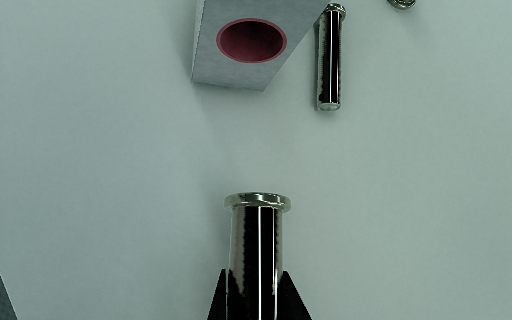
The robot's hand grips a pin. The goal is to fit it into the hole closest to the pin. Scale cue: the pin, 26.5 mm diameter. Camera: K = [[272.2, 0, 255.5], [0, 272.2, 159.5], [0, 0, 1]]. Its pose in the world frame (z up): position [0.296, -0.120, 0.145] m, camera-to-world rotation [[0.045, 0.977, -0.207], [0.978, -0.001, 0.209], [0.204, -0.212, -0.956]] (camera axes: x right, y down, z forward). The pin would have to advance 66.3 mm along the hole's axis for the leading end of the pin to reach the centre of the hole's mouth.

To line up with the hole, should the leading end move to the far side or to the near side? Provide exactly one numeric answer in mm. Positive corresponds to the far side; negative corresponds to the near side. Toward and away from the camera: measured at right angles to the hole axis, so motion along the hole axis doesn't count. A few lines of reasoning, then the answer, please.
Leading end at [257, 199], hole at [251, 43]
Gap along the axis ≈ 66.3 mm
Pushed straight in, it lands at [258, 50]
Its miss has a component of 6.4 px to the far side
Scale that way ≈ 1.42 px/mm
Offset = 6.4 / 1.42 = 4.5 mm
Answer: -4.5

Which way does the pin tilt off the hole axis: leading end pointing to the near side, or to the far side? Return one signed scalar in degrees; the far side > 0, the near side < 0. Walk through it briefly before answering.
If it were straight, the pin would be seen about 86° from end-on
It's seen about 78° from end-on
Its tail end leans 86 - 78 = 8° to the near side, so its leading end points to the far side
Answer: +8

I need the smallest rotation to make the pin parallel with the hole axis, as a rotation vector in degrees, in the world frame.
[0, 7, 2]

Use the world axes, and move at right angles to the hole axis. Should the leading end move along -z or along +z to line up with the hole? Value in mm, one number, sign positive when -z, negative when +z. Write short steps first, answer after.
Move right ≈ -3.2 mm, along [0.06, 0.98, 0.19]
Move to the far side ≈ -4.5 mm, along [0.01, 0.19, -0.98]
z: -3.2 × 0.19 + -4.5 × -0.98 = 3.8 mm
Answer: -3.8

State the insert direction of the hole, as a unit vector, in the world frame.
[-1.00, 0.06, 0.00]

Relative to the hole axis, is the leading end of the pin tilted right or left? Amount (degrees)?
1° right

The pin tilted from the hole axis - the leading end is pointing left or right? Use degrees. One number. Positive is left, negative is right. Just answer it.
-1

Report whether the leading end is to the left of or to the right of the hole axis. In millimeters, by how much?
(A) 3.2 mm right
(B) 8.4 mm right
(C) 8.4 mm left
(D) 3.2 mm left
A

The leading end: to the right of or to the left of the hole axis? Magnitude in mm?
3.2 mm right

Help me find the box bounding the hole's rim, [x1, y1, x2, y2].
[220, 21, 283, 61]

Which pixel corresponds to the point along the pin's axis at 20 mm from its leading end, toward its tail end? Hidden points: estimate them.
[256, 252]

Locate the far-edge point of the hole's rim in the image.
[251, 61]

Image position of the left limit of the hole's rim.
[220, 43]

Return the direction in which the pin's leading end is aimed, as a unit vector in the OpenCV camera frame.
[0.03, -0.94, 0.34]
